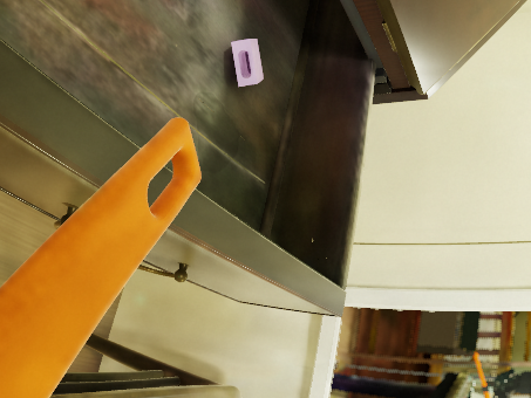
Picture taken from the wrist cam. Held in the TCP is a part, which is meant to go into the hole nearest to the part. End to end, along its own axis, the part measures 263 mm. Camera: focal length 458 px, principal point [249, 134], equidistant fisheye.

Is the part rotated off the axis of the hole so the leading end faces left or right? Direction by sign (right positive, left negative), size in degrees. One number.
4
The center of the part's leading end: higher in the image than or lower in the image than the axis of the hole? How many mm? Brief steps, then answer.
Leading end at [187, 148], hole at [244, 64]
Gap along the axis ≈ 221.2 mm
Pushed straight in, it lands at [262, 81]
Its miss has a component of 17.3 px toward the bottom of the picture
Scale that way ≈ 1.3 px/mm
Offset = 17.3 / 1.3 = 13.3 mm
Answer: 13.3 mm lower
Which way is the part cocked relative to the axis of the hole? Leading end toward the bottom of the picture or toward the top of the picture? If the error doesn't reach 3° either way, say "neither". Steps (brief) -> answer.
Leading end at [187, 148]
50 mm back along its center line: [110, 244]
If it were straight, that would be at [122, 208]
The difference has a component of 38.8 px toward the bottom of the picture
At about 4.63 px/mm, that's 38.8 / 4.63 = 8.4 mm
Its rear end leans asin(8.4 / 50) = 10° that way, so its leading end points toward the top of the picture
Answer: Up
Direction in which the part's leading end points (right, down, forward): [0.20, -0.36, 0.91]
